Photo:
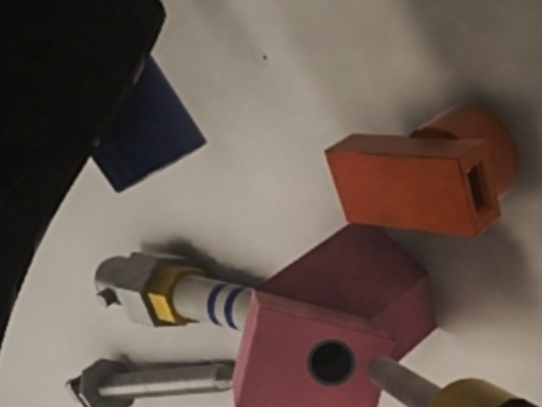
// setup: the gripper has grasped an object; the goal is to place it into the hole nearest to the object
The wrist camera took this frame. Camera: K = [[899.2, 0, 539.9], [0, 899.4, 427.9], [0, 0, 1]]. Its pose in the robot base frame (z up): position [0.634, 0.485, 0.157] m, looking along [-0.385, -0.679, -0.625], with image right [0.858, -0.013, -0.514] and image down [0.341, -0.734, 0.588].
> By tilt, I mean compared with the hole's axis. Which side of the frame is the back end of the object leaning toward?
Right
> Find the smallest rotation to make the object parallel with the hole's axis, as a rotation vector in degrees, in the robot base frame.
[1, -6, 3]
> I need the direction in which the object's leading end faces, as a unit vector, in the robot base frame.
[-0.79, -0.41, -0.45]
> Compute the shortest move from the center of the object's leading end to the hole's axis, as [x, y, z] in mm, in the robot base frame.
[-4.7, 0.7, 5.7]
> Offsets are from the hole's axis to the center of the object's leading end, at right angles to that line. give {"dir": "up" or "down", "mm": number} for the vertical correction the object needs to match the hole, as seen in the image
{"dir": "down", "mm": 0.6}
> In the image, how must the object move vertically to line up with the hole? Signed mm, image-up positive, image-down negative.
-0.6 mm
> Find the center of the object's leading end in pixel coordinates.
(374, 365)
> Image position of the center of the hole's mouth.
(331, 362)
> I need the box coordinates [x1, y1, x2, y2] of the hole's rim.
[311, 343, 351, 382]
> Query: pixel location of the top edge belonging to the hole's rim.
(330, 342)
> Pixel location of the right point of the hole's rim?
(351, 361)
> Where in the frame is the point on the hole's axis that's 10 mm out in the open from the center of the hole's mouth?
(337, 371)
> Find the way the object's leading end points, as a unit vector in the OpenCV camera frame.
[-0.44, -0.24, 0.86]
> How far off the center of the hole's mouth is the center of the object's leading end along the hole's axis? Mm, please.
Unclear when looking along the axis: probably 4 to 24 mm. A look from the side would settle it.
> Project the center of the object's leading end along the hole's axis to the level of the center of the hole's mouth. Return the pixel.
(366, 357)
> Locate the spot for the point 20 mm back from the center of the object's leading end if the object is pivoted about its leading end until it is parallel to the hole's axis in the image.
(392, 385)
